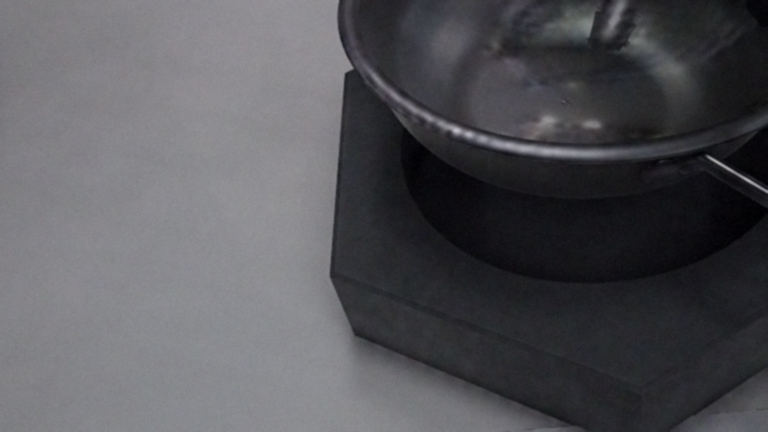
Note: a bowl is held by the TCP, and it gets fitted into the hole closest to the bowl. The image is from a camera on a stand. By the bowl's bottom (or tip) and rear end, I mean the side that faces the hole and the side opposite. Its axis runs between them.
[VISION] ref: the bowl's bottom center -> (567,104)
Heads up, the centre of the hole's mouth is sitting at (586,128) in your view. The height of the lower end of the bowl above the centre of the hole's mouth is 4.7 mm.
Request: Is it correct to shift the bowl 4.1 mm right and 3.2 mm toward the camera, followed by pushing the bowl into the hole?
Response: No. Swing the bowl's rear end 6 degrees left and 3 degrees toward the camera, pivoting on its bottom. Then make that move, and guide it straight in.
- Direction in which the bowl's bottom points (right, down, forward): [0.09, 0.68, 0.72]
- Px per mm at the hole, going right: 4.5
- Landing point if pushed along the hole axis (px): (567,119)
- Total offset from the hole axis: 5.2 mm
